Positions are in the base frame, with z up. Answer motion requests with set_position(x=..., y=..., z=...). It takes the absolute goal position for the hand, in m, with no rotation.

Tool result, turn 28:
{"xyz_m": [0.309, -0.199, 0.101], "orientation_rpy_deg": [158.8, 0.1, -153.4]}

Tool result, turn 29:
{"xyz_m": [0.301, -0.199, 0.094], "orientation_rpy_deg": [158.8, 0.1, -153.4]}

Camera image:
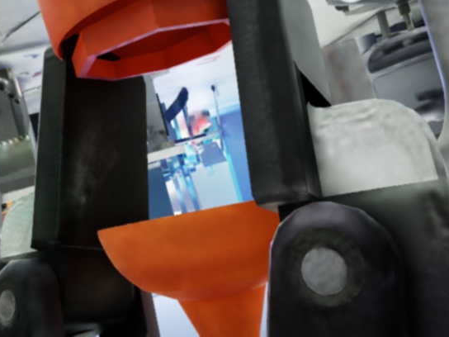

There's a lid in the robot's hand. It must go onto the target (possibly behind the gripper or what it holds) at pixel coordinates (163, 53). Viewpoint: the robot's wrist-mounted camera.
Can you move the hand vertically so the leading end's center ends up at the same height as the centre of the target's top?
set_position(x=0.301, y=-0.199, z=0.068)
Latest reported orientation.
[158.8, 0.1, -153.4]
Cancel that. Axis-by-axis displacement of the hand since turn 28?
[-0.008, 0.000, -0.007]
